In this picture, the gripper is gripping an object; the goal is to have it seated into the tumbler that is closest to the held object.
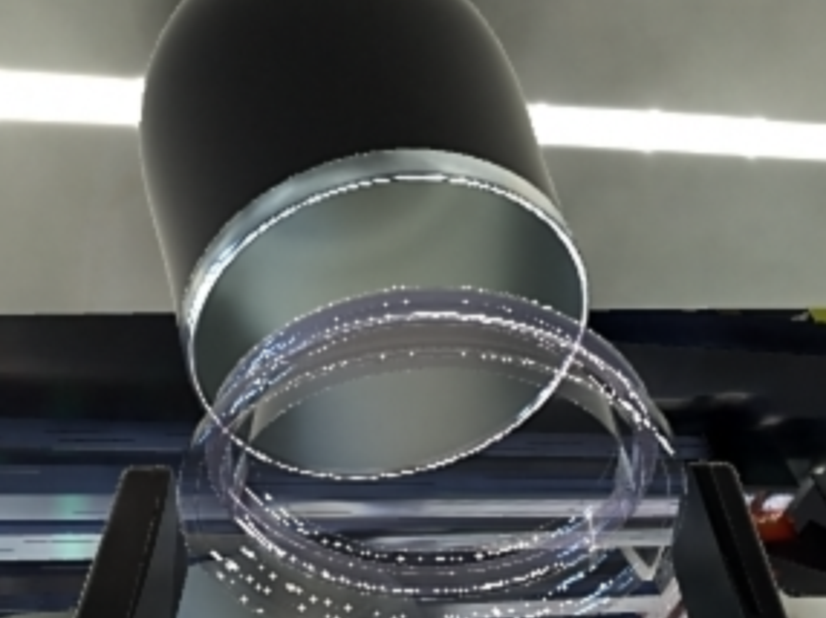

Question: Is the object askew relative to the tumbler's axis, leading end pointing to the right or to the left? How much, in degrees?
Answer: 12 deg right
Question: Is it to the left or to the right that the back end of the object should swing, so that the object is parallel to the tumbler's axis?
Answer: right
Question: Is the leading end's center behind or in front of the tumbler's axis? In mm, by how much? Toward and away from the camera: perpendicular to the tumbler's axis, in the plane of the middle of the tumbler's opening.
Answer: 8.7 mm in front
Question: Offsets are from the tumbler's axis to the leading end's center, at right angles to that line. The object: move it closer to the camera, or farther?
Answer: Farther
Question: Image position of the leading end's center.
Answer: x=434, y=443
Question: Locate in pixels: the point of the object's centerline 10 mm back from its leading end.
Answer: x=435, y=490
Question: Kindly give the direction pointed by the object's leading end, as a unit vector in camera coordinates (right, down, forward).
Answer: [-0.05, -0.74, 0.67]
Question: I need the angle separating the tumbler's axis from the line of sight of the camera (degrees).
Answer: 44
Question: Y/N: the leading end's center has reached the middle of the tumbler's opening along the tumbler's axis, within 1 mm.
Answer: no
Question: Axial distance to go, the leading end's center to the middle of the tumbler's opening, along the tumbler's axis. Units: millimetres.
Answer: 33.6 mm
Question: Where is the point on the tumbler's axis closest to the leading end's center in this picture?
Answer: x=434, y=477
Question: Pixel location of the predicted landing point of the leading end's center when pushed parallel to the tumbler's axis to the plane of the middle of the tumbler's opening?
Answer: x=395, y=311
